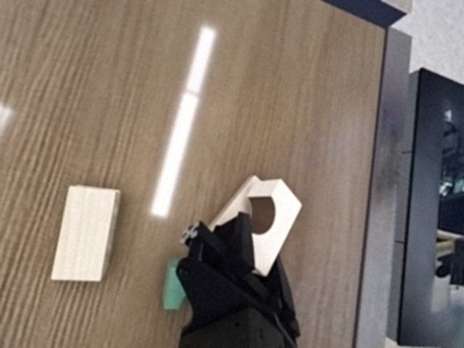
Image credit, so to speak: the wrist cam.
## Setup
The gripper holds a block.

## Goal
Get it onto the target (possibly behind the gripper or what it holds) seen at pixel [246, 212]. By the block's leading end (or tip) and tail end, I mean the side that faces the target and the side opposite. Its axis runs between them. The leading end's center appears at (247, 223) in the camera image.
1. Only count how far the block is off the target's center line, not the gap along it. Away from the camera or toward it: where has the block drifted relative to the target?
Toward it

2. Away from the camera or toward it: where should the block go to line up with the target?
Away from it

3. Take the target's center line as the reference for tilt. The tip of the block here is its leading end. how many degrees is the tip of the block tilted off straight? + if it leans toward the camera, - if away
+18°

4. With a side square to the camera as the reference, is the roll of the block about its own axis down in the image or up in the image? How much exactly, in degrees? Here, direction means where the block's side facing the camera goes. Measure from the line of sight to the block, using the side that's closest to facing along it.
up, 33 degrees

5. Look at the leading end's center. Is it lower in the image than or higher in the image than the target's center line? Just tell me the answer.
lower

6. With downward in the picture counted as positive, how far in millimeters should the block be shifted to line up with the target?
-7.9 mm
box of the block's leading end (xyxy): [213, 182, 274, 268]
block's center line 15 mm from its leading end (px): (260, 224)
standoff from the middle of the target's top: 12.9 mm
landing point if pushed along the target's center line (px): (241, 221)
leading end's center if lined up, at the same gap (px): (251, 213)
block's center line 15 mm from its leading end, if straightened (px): (254, 225)
